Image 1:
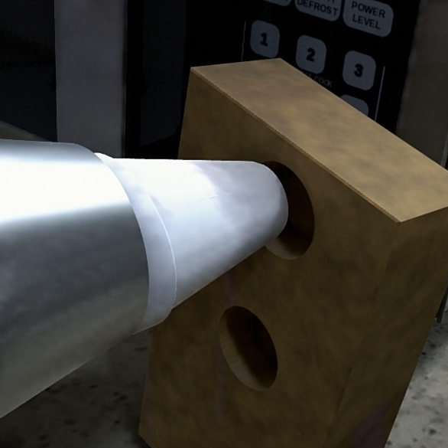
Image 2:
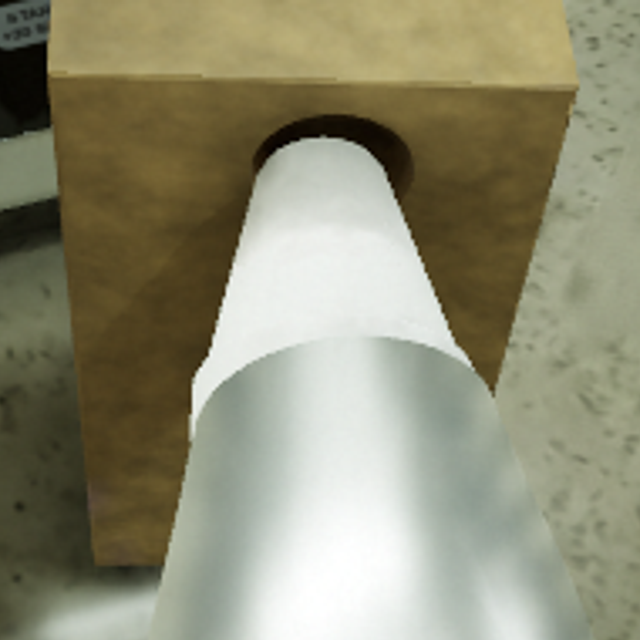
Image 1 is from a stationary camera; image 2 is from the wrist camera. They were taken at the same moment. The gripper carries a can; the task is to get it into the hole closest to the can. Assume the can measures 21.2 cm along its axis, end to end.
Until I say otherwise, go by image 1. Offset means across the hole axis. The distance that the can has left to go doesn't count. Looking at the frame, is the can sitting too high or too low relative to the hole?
Too high
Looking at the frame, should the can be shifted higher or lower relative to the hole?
Lower
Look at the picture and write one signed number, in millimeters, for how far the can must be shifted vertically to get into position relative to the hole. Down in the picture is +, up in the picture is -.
+3 mm
